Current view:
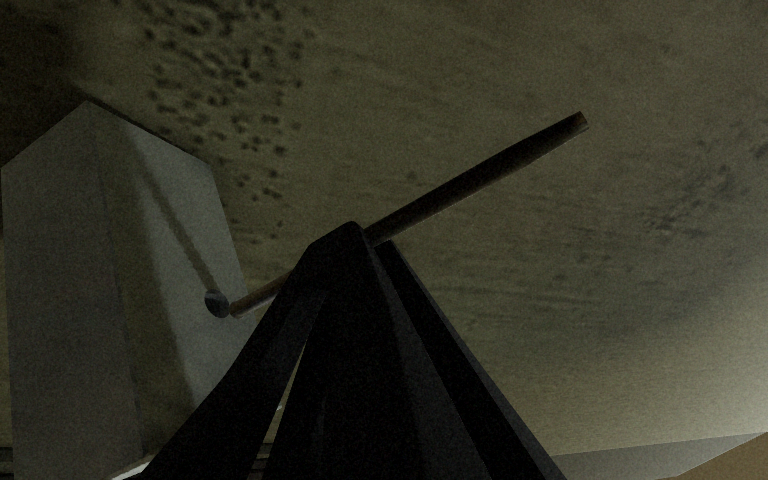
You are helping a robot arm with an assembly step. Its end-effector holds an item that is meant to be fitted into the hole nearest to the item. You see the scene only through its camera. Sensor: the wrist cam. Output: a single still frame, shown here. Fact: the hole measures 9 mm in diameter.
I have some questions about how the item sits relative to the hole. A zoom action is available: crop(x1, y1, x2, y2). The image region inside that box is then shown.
crop(170, 270, 320, 420)
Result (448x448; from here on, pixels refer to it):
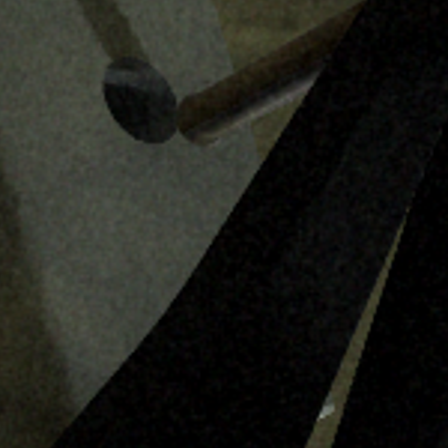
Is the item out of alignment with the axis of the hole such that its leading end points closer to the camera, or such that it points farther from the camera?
Farther
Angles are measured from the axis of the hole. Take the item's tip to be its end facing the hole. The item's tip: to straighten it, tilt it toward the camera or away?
Toward, by 14°.
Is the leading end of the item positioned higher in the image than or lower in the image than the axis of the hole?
Lower
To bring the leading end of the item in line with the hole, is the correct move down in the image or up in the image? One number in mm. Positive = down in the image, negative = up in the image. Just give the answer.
-4.4
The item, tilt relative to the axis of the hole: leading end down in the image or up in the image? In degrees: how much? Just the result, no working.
0°
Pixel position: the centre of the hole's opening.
(142, 100)
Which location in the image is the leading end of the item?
(195, 123)
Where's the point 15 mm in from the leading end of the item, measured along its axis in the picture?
(299, 66)
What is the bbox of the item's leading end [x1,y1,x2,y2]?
[169, 97, 219, 150]
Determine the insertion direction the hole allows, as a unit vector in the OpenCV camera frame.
[-0.86, 0.48, 0.19]
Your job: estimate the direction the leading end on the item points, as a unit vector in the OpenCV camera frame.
[-0.80, 0.43, 0.43]
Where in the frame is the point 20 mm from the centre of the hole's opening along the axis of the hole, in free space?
(310, 1)
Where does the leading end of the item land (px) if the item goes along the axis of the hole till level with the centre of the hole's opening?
(170, 137)
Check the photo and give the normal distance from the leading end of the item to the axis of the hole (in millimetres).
4.5 mm
